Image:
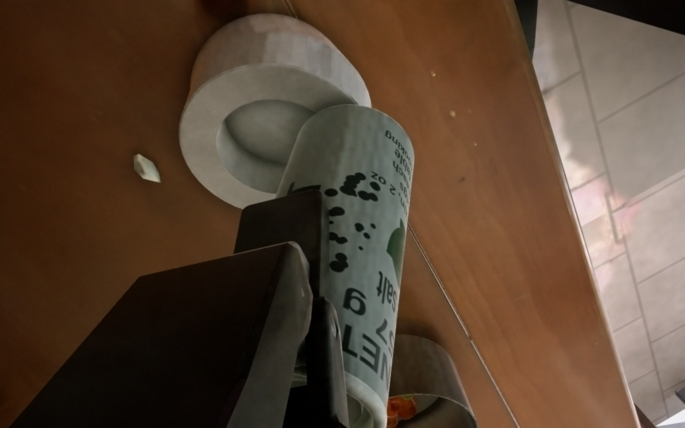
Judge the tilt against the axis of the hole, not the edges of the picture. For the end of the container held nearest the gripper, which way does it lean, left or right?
left
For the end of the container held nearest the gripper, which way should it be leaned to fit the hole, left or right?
right
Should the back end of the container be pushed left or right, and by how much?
Right, 9.3°
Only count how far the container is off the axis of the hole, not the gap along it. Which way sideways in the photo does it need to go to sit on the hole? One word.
left
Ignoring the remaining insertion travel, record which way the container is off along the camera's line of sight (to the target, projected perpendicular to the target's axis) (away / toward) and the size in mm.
Toward, 5 mm
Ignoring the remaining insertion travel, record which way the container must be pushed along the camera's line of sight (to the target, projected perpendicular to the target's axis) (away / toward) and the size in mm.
Away, 5 mm
